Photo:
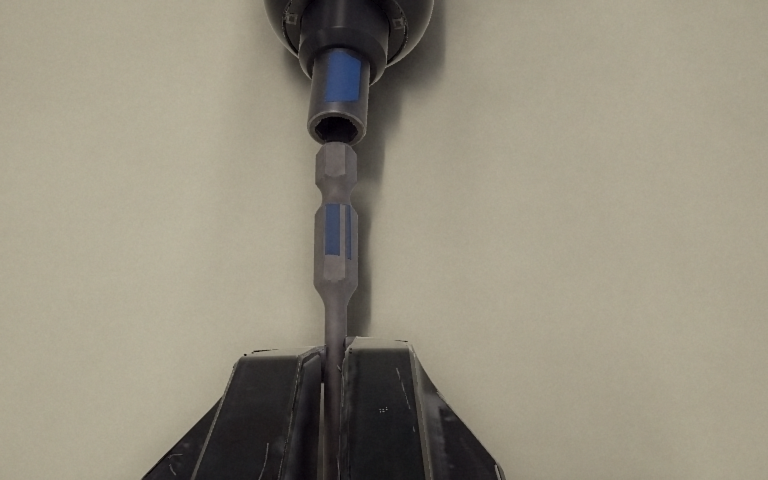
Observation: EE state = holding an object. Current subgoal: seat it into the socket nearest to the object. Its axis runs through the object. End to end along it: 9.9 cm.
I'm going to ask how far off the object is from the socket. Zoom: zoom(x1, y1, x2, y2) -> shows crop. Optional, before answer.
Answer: zoom(220, 70, 450, 300)
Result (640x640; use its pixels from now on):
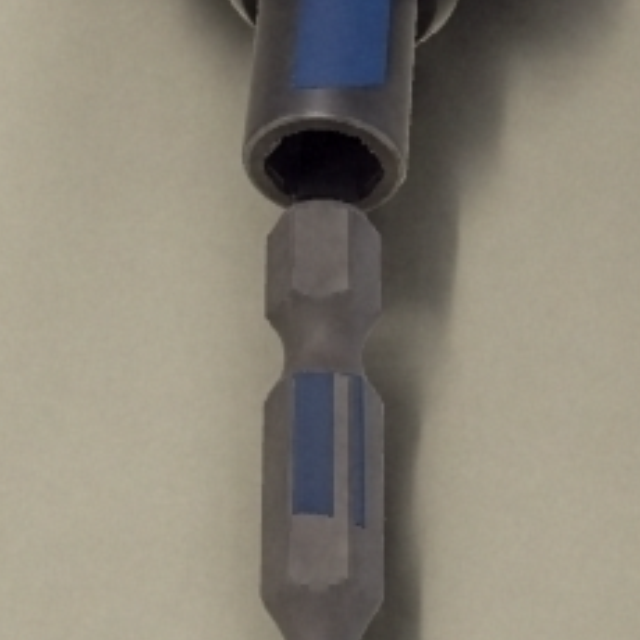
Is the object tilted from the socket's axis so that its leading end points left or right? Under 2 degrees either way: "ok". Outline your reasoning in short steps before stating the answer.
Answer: Leading end at (323, 221)
20 mm back along its center line: (322, 514)
If it were straight, that would be at (299, 498)
The difference has a component of 24.8 px right
At about 17.32 px/mm, that's 24.8 / 17.32 = 1.4 mm
Its rear end leans asin(1.4 / 20) = 4° that way, so its leading end points left
Answer: left
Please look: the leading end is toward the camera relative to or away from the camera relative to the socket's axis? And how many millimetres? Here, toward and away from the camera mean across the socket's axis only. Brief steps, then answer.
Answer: Leading end at (323, 221), socket at (324, 169)
Gap along the axis ≈ 2.7 mm
Pushed straight in, it lands at (326, 187)
Its miss has a component of 18.1 px away from the camera
Scale that way ≈ 10.07 px/mm
Offset = 18.1 / 10.07 = 1.8 mm
Answer: away, 1.8 mm
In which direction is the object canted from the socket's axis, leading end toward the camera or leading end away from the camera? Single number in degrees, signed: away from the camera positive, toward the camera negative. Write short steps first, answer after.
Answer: If it were straight, the object would be seen about 52° from end-on
It's seen about 58° from end-on
Its rear end leans 58 - 52 = 6° away from the camera, so its leading end points toward the camera
Answer: -6
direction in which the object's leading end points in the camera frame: [-0.03, -0.91, 0.42]
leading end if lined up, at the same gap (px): (321, 203)
